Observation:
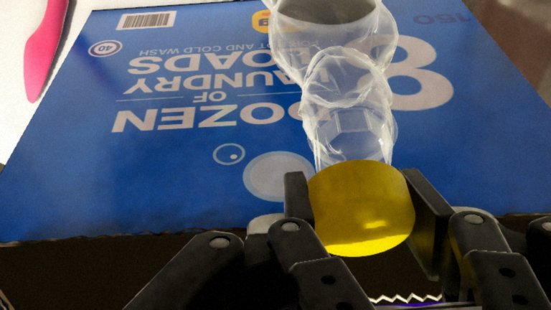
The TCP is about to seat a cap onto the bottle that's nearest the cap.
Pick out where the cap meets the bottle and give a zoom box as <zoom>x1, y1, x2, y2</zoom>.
<zoom>260, 80, 450, 270</zoom>
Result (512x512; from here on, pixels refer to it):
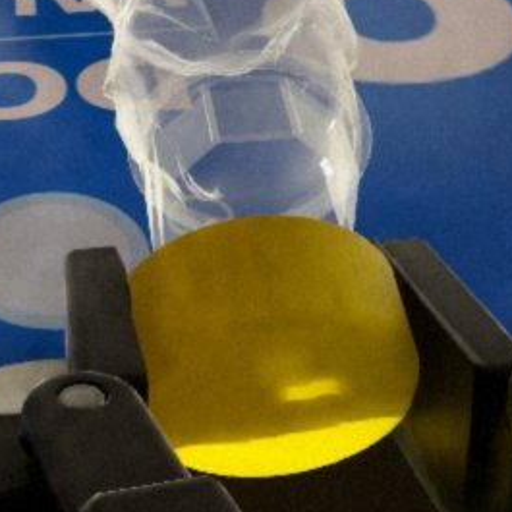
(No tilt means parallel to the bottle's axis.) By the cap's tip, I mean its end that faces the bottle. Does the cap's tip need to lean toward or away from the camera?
It needs to lean away from the camera.
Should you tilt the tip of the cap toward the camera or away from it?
away
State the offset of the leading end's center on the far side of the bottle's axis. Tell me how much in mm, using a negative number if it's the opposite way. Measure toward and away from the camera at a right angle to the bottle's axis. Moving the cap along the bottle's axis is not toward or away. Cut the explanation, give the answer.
-3.8
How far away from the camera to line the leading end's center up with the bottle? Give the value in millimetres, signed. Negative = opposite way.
3.8
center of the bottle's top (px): x=254, y=213
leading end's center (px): x=253, y=304
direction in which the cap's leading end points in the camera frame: [-0.06, -0.74, 0.67]
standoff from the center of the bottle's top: 20.6 mm
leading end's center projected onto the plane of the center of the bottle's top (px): x=230, y=197
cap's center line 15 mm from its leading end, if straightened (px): x=272, y=395
